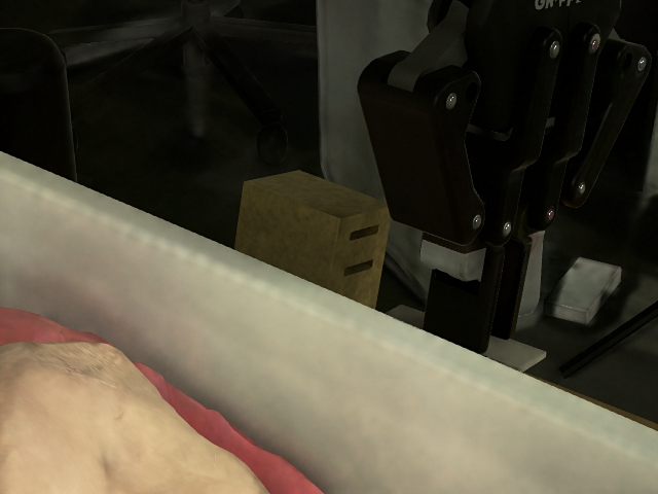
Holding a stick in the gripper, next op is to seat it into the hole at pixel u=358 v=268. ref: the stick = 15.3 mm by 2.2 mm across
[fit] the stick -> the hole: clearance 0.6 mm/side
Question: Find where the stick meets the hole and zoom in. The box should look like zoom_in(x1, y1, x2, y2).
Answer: zoom_in(280, 180, 550, 450)
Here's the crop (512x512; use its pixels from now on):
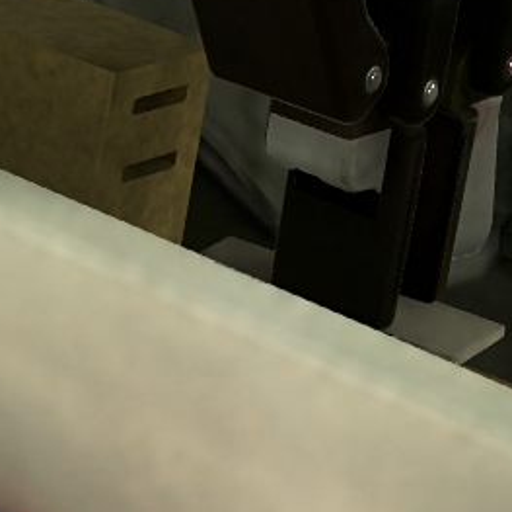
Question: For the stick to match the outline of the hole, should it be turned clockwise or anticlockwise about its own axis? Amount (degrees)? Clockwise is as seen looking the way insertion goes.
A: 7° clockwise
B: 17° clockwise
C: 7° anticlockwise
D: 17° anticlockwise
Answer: A
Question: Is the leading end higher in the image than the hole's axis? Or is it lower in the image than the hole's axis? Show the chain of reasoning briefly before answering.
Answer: Leading end at (210, 249), hole at (149, 166)
Gap along the axis ≈ 21.0 mm
Pushed straight in, it lands at (116, 210)
Its miss has a component of 52.7 px toward the bottom of the picture
Scale that way ≈ 5.56 px/mm
Offset = 52.7 / 5.56 = 9.5 mm
So: Lower
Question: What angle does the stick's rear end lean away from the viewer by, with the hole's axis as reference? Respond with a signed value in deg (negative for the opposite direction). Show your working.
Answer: If it were straight, the stick would be seen about 60° from end-on
It's seen about 59° from end-on
Its rear end leans 60 - 59 = 1° toward the viewer, so its leading end points away from the viewer
So: -1
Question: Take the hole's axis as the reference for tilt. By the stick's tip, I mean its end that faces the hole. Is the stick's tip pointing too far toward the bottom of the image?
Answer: Yes
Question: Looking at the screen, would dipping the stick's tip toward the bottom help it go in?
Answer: No
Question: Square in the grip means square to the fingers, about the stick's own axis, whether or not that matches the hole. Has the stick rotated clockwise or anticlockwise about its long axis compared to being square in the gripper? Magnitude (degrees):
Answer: Anticlockwise, 7°
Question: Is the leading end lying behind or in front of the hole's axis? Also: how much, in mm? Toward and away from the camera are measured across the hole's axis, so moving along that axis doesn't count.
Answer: In front, 4.6 mm
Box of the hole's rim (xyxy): [120, 150, 177, 183]
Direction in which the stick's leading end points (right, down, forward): [-0.79, -0.27, 0.56]
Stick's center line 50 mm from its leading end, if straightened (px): (449, 348)
